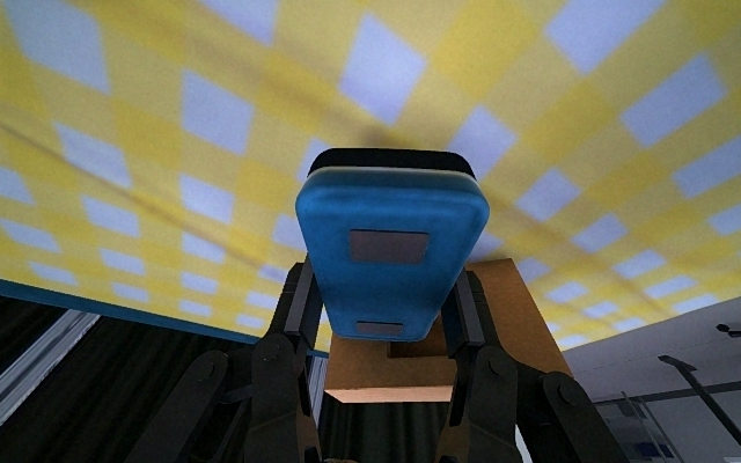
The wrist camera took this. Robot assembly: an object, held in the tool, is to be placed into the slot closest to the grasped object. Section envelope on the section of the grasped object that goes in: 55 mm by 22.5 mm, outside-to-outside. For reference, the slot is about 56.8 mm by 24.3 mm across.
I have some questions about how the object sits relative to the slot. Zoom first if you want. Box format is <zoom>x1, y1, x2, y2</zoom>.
<zoom>110, 30, 510, 430</zoom>
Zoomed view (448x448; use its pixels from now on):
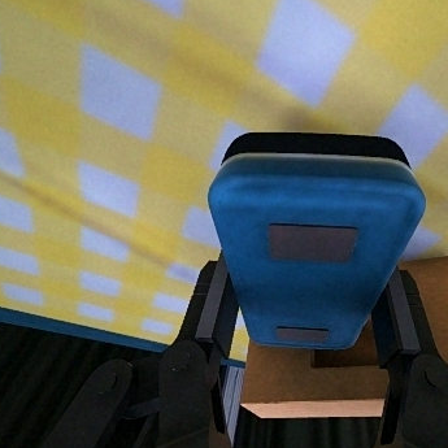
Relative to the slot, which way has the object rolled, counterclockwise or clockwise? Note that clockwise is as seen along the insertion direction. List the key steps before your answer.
Across its leading end, its midline runs from (263, 325) to (339, 330)
Matched to the slot, that would run from (263, 327) to (339, 329)
So it's rolled about 2° clockwise
Answer: Clockwise
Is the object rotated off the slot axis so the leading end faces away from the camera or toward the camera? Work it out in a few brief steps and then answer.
Leading end at (301, 328)
50 mm back along its center line: (305, 282)
If it were straight, that would be at (276, 278)
The difference has a component of 10.4 px toward the camera
At about 1.88 px/mm, that's 10.4 / 1.88 = 5.5 mm
Its back end leans asin(5.5 / 50) = 6° that way, so its leading end points away from the camera
Answer: Away
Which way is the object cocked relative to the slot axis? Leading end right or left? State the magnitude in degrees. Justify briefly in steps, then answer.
Leading end at (301, 328)
50 mm back along its center line: (305, 282)
If it were straight, that would be at (276, 278)
The difference has a component of 26.4 px right
At about 2.29 px/mm, that's 26.4 / 2.29 = 11.5 mm
Its back end leans asin(11.5 / 50) = 13° that way, so its leading end points left
Answer: Left, 13°
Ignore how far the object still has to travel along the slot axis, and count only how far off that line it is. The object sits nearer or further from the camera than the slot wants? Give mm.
Further, 14.7 mm.
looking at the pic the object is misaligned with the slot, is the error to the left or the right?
to the left
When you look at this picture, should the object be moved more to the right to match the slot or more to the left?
right
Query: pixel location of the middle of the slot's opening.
(360, 342)
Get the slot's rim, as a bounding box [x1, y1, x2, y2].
[309, 316, 422, 368]
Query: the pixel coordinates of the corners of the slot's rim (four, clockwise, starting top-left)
(309, 324), (408, 316), (422, 363), (310, 368)
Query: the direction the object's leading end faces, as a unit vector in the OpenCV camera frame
[-0.01, 0.68, 0.73]
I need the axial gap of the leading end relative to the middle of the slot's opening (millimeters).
7.5 mm
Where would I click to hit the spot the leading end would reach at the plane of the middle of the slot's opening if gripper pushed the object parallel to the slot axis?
(303, 333)
